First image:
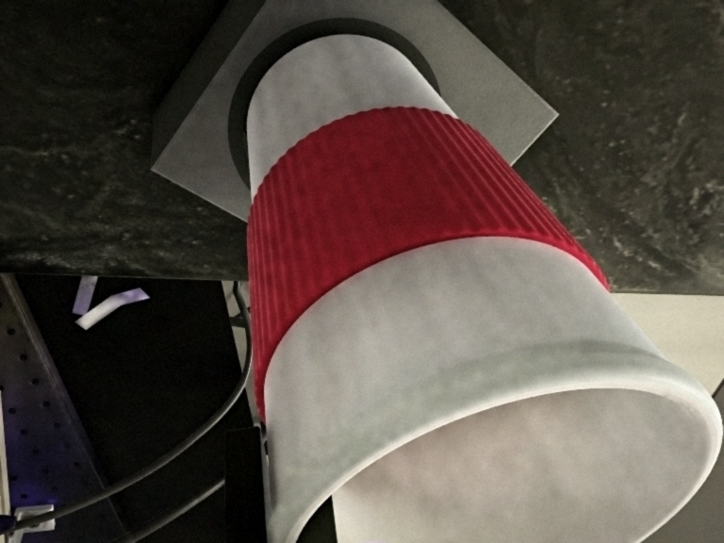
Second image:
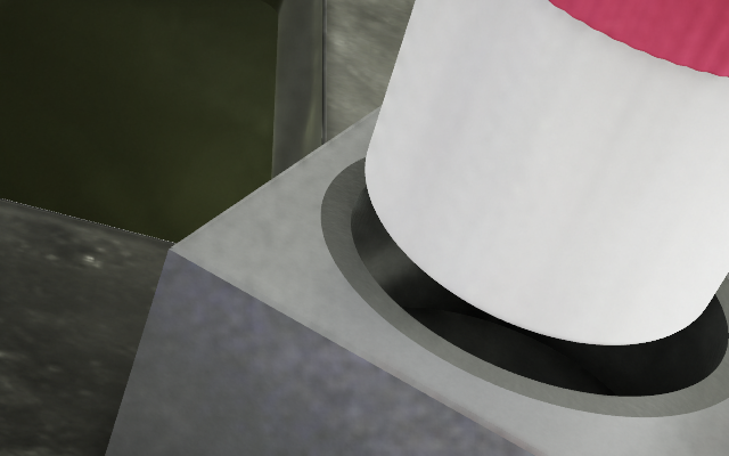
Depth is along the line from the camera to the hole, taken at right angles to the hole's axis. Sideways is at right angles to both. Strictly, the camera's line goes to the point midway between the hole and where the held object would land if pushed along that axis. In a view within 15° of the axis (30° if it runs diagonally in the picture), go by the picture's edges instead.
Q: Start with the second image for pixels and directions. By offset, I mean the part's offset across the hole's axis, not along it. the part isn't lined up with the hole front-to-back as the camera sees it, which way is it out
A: back, away from the camera
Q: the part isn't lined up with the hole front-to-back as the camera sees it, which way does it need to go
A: forward, toward the camera
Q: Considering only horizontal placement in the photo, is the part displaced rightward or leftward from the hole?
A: It's displaced leftward.
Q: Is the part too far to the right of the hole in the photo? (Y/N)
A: N
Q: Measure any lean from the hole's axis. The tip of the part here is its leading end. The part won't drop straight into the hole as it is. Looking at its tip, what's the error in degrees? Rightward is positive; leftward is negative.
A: -2°
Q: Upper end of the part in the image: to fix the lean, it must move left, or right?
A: left
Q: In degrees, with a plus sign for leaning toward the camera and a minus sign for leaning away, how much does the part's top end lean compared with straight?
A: +5°
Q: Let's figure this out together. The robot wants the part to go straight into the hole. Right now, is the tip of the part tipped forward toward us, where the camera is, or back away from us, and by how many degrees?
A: Back away from us, 5 degrees.
